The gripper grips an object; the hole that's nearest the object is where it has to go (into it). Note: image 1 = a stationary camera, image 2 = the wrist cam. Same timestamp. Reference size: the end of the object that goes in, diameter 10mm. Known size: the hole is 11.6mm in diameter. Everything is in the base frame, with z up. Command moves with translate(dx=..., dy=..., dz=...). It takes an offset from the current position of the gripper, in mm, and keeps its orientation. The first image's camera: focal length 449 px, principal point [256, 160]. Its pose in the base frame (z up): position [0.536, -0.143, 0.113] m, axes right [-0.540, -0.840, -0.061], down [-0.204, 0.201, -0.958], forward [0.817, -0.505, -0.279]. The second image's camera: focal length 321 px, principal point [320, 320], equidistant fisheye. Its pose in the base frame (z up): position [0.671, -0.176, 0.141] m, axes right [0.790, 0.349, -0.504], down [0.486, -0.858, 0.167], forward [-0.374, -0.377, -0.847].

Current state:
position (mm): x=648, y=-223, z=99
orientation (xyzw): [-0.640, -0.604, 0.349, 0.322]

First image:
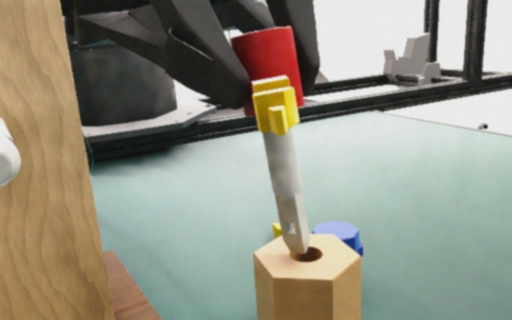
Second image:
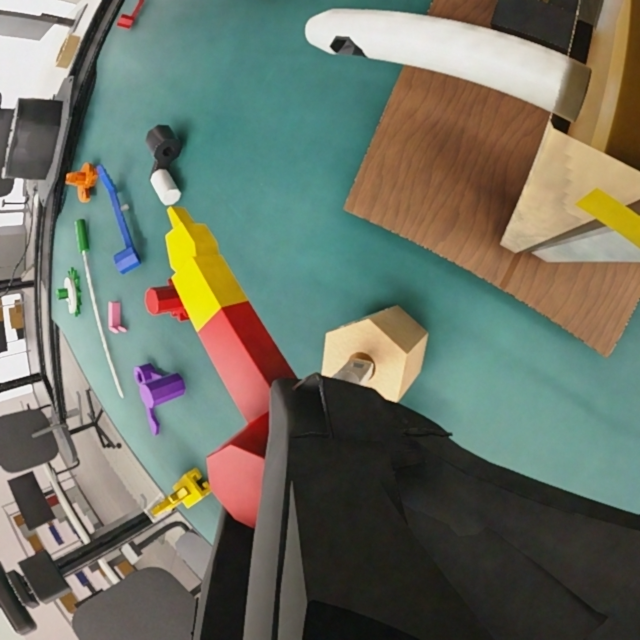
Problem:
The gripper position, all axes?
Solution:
x=648, y=-223, z=99
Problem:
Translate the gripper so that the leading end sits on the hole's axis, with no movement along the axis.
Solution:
translate(dx=0, dy=-3, dz=0)
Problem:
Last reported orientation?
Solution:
[-0.640, -0.604, 0.349, 0.322]
